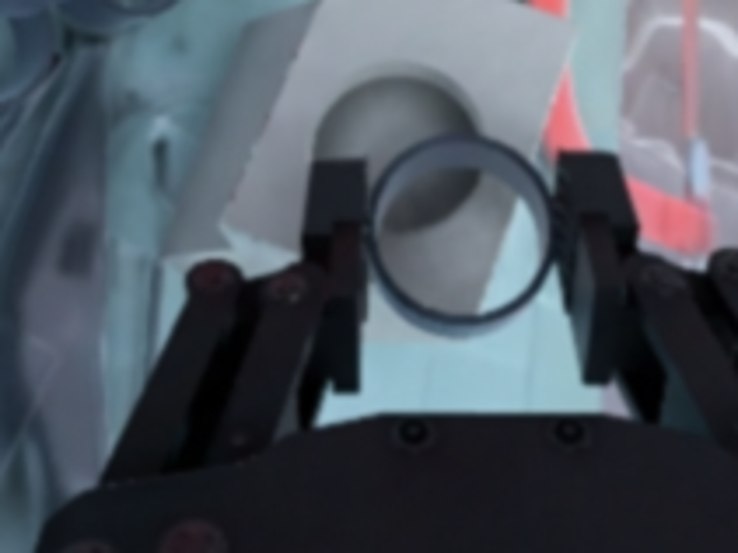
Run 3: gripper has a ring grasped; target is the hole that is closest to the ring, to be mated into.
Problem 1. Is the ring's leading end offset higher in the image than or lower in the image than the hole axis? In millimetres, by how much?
lower, 21 mm
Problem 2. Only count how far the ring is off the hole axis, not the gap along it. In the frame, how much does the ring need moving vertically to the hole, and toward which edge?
21 mm, toward the top edge
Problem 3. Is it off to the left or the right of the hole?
right
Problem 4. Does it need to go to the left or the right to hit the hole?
left
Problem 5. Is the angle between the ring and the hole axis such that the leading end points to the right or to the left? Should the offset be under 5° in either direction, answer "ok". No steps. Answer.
ok
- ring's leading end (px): [457, 245]
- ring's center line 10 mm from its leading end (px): [460, 232]
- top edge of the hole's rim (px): [396, 60]
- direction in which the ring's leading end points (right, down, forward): [0.02, 0.39, 0.92]
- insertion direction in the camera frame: [0.01, 0.39, 0.92]
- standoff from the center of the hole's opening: 12 mm
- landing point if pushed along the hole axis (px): [454, 258]
